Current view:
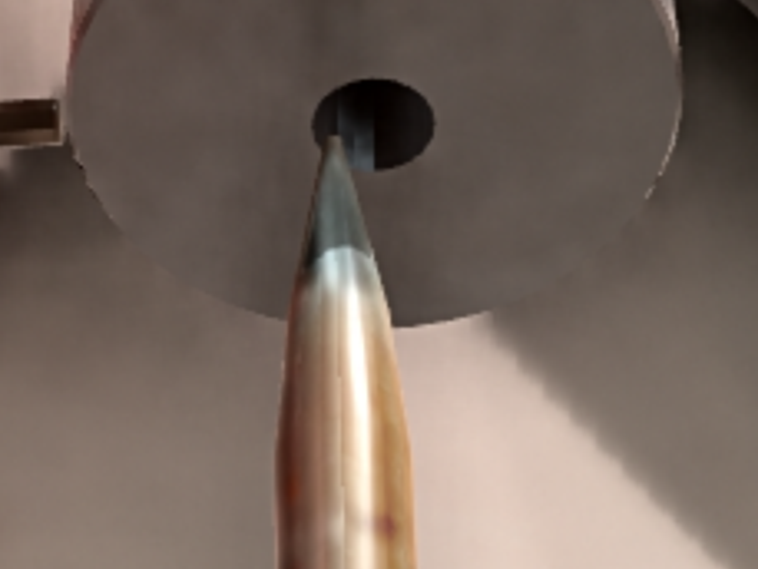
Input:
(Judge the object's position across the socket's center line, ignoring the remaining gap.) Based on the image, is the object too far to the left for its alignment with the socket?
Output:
Yes
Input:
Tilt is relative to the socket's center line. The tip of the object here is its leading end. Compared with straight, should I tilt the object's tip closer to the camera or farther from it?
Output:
Farther from the camera.
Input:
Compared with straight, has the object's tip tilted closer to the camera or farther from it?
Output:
Closer to the camera.
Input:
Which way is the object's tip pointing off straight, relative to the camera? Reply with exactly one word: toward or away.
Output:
toward
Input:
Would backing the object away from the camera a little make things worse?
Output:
No
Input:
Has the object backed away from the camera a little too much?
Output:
No
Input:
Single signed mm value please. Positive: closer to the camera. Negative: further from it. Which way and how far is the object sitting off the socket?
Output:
0.7
